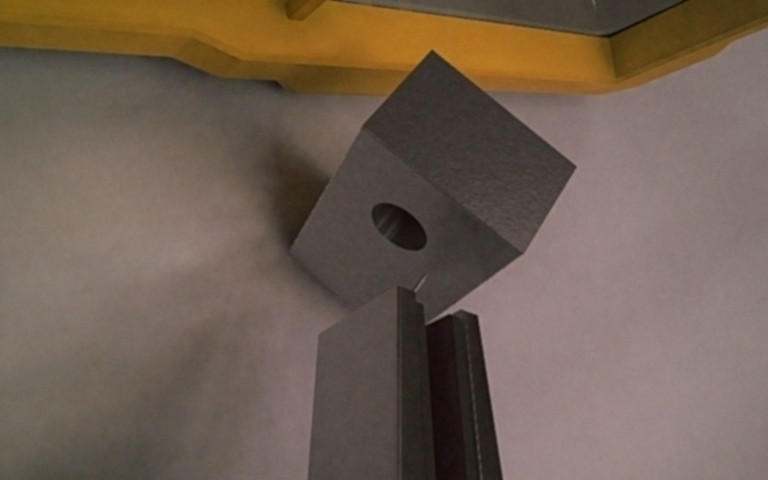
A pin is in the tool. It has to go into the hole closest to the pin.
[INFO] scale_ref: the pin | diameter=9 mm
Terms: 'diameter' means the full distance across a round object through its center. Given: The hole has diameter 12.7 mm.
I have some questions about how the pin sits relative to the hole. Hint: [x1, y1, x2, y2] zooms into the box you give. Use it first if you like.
[360, 160, 560, 360]
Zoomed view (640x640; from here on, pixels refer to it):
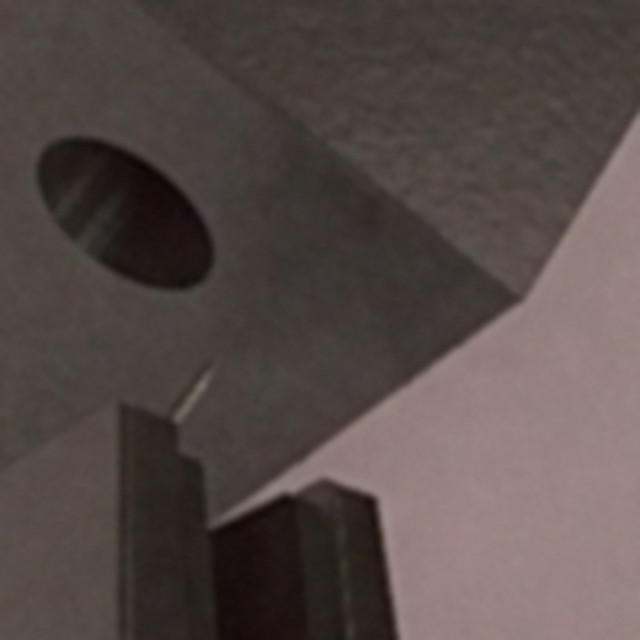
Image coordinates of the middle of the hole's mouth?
[124, 215]
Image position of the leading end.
[219, 355]
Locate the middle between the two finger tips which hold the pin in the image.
[117, 543]
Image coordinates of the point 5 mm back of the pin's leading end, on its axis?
[177, 413]
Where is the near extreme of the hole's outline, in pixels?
[156, 166]
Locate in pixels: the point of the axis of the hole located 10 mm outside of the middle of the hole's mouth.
[36, 329]
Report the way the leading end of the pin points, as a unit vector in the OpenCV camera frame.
[0.55, -0.70, 0.45]
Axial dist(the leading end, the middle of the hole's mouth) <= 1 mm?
Yes
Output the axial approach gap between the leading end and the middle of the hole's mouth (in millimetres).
0 mm
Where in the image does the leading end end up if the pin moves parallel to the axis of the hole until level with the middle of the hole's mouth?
[223, 350]
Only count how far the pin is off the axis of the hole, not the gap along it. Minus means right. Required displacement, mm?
10 mm
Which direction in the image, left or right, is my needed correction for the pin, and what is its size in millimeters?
Left, 10 mm
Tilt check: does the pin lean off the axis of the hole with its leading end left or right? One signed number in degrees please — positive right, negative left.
0.7
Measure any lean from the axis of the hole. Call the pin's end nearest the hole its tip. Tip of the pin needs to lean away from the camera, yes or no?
Yes
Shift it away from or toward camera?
Toward
